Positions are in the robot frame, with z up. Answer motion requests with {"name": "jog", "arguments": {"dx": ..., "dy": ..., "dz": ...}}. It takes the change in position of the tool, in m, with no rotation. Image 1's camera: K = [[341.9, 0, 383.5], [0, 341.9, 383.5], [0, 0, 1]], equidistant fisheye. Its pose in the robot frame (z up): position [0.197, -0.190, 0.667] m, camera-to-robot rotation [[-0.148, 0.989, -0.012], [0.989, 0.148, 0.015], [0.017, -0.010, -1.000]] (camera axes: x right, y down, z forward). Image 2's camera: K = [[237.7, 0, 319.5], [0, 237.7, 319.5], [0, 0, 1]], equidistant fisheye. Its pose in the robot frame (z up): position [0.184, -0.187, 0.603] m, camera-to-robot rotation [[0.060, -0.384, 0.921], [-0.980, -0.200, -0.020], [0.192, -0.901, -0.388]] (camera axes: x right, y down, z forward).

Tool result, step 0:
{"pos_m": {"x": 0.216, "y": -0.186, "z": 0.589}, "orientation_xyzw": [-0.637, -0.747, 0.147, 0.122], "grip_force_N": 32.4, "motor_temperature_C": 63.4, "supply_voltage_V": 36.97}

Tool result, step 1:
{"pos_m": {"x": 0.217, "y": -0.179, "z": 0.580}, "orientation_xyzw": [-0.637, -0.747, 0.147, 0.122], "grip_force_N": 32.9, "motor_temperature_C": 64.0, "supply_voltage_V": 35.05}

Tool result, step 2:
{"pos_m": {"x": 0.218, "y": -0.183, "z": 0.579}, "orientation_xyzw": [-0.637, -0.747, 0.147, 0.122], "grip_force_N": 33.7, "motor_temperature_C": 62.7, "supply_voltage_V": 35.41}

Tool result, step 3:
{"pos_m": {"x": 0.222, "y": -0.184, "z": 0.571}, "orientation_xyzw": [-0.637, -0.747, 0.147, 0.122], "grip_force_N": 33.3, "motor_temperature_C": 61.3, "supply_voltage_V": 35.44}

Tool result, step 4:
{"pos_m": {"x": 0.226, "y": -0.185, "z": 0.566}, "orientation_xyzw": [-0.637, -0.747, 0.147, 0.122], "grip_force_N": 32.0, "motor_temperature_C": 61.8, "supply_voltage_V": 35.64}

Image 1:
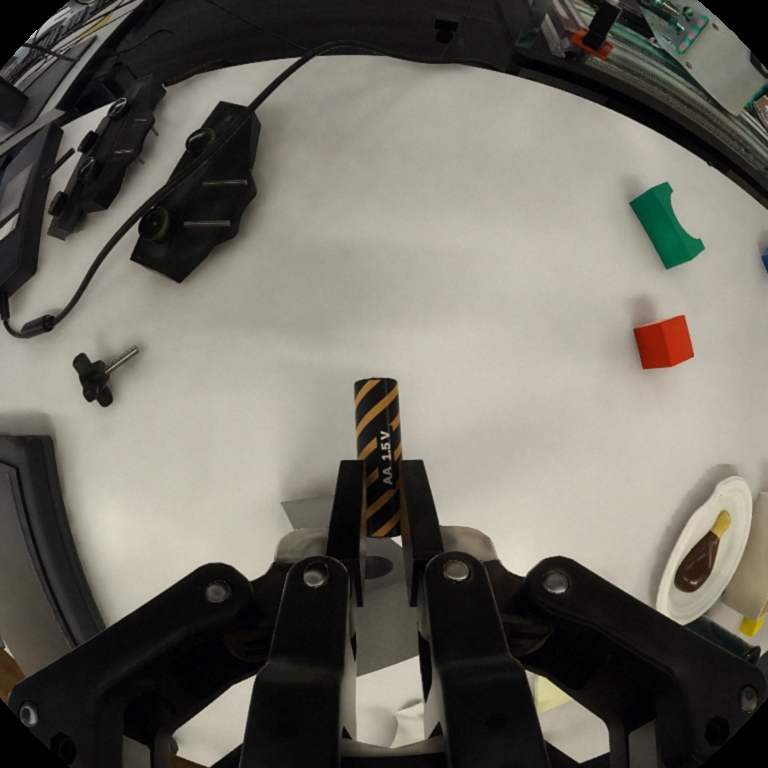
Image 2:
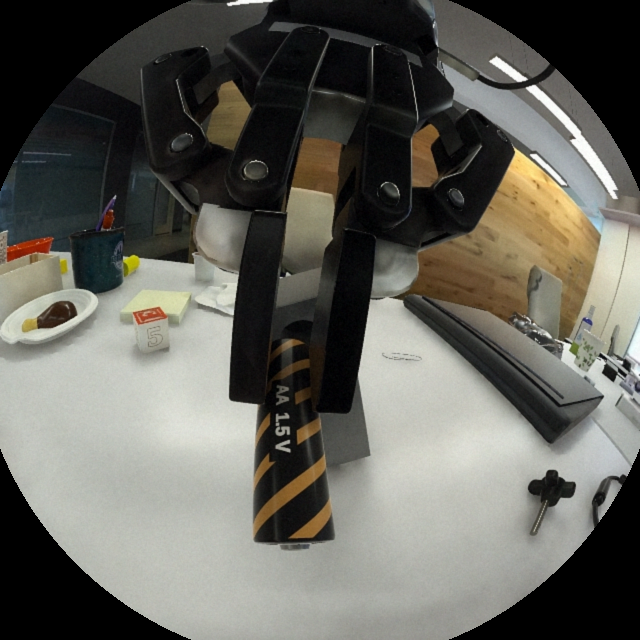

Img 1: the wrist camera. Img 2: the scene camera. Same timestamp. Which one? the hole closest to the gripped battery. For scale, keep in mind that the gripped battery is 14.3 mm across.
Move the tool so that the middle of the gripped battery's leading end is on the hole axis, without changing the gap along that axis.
{"name": "jog", "arguments": {"dx": 0.001, "dy": -0.006, "dz": -0.002}}

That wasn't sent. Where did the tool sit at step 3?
{"x": 0.222, "y": -0.184, "z": 0.571}

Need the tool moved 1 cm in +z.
{"name": "jog", "arguments": {"dx": 0.000, "dy": 0.000, "dz": 0.010}}

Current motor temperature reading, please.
61.8 C
